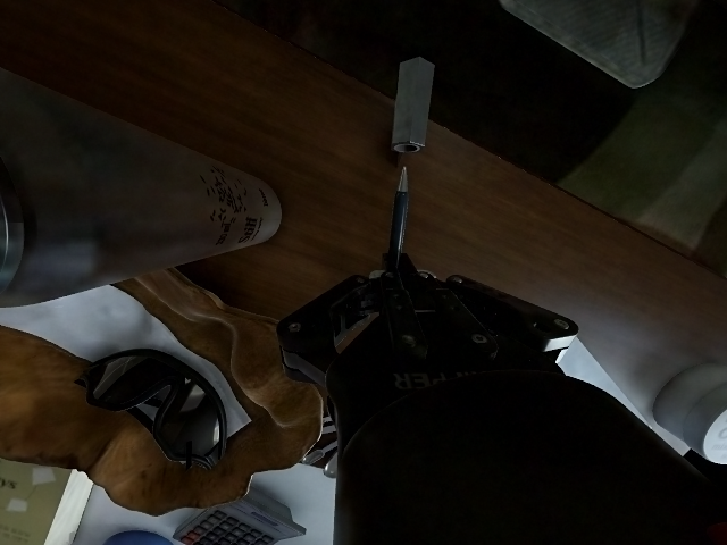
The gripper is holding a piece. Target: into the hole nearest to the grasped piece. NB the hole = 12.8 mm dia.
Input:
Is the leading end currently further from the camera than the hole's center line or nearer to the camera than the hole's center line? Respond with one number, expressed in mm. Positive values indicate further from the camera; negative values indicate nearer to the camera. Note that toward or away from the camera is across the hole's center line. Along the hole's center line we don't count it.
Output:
+1.7
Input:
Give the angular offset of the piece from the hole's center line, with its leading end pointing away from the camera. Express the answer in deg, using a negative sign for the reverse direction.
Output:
-14
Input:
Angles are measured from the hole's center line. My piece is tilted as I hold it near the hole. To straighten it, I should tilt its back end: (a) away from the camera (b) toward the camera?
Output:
b
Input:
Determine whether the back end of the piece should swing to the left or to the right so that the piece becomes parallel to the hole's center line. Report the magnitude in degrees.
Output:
0°
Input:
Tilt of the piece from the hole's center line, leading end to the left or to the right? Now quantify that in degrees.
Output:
0°
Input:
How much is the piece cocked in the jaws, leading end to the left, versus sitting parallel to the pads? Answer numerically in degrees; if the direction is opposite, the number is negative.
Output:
0
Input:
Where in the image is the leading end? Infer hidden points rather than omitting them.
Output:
(404, 165)
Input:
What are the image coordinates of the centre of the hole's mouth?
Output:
(406, 148)
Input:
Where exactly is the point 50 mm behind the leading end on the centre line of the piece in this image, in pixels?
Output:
(396, 240)
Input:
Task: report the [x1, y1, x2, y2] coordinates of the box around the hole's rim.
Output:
[396, 144, 417, 151]
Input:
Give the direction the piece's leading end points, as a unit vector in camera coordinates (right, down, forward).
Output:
[0.03, -0.88, -0.48]
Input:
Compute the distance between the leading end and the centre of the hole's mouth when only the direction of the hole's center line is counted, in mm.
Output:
9.3 mm
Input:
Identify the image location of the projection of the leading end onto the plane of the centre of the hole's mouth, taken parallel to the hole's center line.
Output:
(406, 149)
